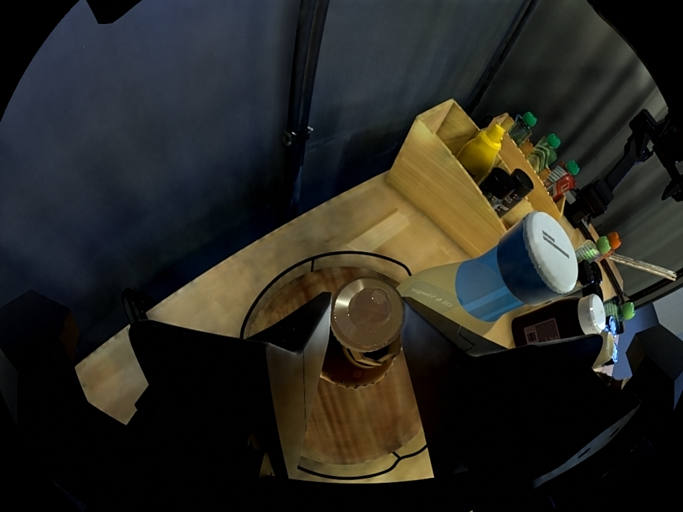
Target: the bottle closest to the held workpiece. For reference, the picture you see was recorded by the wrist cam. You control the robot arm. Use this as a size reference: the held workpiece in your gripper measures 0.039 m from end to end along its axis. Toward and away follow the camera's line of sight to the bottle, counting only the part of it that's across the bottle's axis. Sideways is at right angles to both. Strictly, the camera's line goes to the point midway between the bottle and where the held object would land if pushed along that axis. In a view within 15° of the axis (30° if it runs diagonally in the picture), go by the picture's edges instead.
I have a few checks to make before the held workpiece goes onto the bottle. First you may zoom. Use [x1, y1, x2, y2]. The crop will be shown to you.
[240, 230, 420, 410]
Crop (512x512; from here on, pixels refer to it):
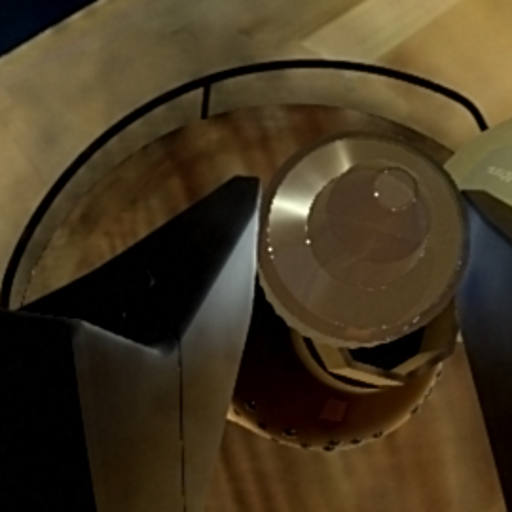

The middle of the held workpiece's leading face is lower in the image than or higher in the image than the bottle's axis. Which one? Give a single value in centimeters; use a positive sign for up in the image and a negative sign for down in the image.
1.1

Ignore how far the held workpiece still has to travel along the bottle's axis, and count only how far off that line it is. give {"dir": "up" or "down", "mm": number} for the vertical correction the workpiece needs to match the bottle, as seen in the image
{"dir": "down", "mm": 11}

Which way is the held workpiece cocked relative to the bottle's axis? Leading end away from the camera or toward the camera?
away

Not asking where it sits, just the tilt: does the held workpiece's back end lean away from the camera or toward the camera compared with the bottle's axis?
toward

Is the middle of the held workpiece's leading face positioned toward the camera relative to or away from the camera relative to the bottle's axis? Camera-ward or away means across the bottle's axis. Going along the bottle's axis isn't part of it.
toward

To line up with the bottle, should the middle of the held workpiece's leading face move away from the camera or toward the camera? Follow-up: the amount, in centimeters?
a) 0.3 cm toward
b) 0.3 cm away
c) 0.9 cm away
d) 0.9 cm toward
b

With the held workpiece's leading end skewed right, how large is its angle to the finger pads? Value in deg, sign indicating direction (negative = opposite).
0.1
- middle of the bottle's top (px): (395, 307)
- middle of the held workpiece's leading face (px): (352, 252)
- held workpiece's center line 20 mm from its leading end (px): (370, 225)
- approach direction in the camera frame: [-0.19, 0.42, 0.89]
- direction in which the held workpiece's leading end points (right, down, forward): [-0.03, 0.41, 0.91]
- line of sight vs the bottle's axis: 20.5 degrees
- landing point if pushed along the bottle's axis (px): (347, 255)
